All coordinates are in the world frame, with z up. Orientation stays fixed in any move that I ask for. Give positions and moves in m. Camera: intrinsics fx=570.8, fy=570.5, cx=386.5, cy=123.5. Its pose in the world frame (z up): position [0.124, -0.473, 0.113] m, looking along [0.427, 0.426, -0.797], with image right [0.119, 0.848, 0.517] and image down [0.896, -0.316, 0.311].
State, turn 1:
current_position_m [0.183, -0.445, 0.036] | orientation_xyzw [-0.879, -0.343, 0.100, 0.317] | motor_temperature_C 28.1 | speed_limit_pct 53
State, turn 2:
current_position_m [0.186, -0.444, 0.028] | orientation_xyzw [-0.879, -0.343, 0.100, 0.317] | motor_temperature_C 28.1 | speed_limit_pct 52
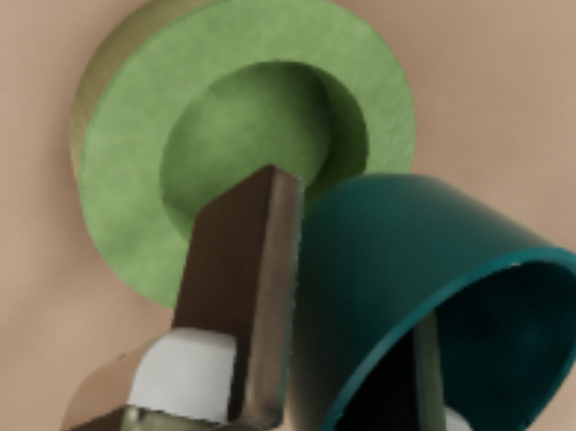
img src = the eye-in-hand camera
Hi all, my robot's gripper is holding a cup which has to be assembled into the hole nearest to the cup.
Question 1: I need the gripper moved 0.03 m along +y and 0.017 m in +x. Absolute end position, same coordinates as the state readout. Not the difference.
[0.203, -0.414, 0.028]
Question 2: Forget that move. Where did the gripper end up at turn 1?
[0.183, -0.445, 0.036]
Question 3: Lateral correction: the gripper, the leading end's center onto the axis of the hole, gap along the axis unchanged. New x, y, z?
[0.175, -0.450, 0.028]
